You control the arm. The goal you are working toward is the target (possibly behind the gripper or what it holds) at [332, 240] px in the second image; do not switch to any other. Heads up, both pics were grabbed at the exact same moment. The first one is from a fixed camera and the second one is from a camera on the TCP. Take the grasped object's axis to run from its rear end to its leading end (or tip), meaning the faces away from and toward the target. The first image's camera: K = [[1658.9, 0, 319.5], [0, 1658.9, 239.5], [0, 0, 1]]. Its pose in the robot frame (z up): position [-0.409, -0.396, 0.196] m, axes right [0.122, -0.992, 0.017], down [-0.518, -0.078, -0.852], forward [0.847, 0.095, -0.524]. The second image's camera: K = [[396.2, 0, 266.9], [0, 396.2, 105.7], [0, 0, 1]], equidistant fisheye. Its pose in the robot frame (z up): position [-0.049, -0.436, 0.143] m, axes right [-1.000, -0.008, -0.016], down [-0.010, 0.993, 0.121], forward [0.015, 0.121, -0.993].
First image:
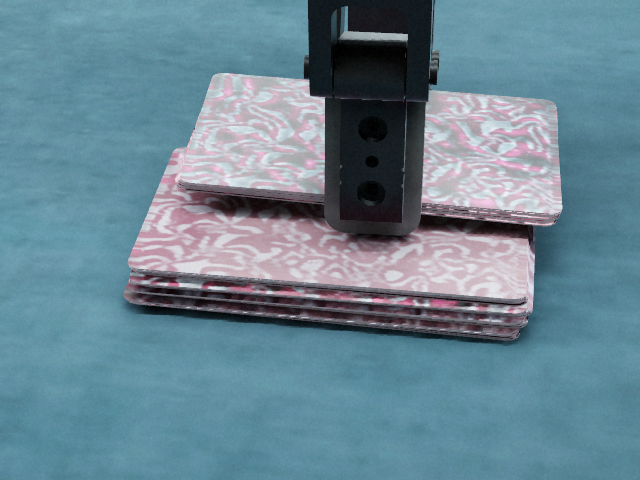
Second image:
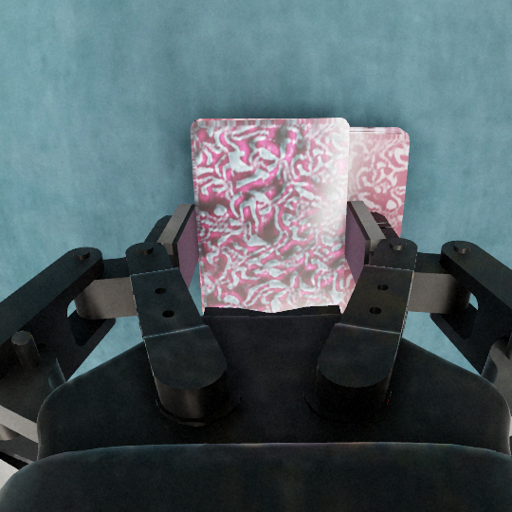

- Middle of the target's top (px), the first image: (338, 216)
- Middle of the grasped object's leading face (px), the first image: (373, 148)
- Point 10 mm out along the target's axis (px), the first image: (339, 179)
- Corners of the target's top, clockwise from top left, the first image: (174, 143), (532, 170), (528, 301), (122, 268)
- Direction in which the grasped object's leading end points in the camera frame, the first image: [-0.05, 0.85, 0.53]
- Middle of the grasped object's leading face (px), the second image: (271, 233)
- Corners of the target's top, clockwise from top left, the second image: (260, 132), (411, 132), (387, 321), (260, 325)
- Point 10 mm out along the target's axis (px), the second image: (335, 251)
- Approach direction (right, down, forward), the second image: [0.02, -0.12, 0.99]
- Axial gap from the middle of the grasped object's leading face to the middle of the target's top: 5.2 mm
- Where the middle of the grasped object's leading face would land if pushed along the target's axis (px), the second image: (271, 227)
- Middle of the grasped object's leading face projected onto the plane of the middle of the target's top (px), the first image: (372, 167)

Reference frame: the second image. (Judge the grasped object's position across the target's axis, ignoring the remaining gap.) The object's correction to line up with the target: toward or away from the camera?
Away

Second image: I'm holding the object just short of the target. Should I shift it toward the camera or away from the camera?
I should shift it away from the camera.

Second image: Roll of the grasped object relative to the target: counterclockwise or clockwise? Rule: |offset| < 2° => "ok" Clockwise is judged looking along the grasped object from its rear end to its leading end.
ok

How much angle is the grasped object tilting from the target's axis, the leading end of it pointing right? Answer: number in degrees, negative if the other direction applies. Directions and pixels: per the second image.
-1

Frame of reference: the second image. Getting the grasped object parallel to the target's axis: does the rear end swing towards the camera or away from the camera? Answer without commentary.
Away
